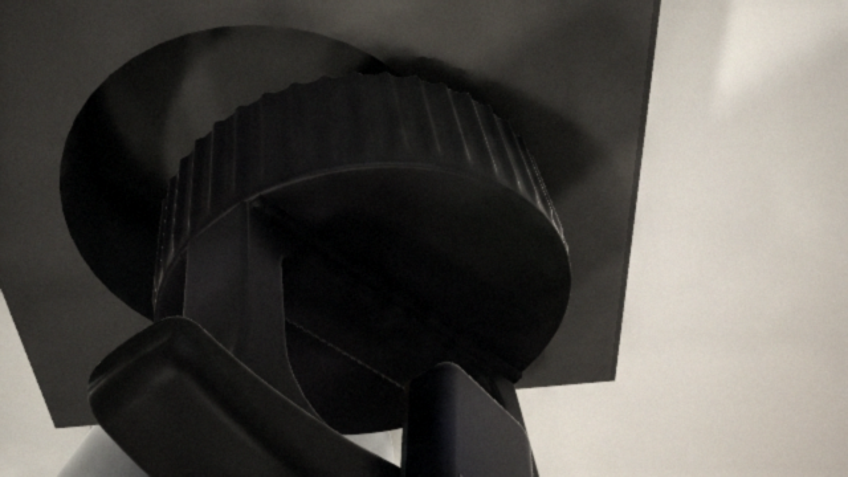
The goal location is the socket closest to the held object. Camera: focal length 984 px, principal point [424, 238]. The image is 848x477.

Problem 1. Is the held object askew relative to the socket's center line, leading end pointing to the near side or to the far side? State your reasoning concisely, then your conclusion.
Leading end at [355, 224]
30 mm back along its center line: [374, 357]
If it were straight, that would be at [360, 339]
The difference has a component of 20.0 px to the far side
At about 4.61 px/mm, that's 20.0 / 4.61 = 4.3 mm
Its tail end leans asin(4.3 / 30) = 8° that way, so its leading end points to the near side
So: near side

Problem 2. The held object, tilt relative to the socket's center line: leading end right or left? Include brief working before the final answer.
Leading end at [355, 224]
30 mm back along its center line: [374, 357]
If it were straight, that would be at [360, 339]
The difference has a component of 15.4 px right
At about 6.34 px/mm, that's 15.4 / 6.34 = 2.4 mm
Its tail end leans asin(2.4 / 30) = 5° that way, so its leading end points left
So: left
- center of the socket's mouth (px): [265, 207]
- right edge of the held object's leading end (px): [537, 217]
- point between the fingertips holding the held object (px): [395, 445]
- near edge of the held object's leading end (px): [367, 70]
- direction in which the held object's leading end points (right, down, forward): [-0.15, -0.72, 0.68]
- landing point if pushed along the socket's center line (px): [354, 205]
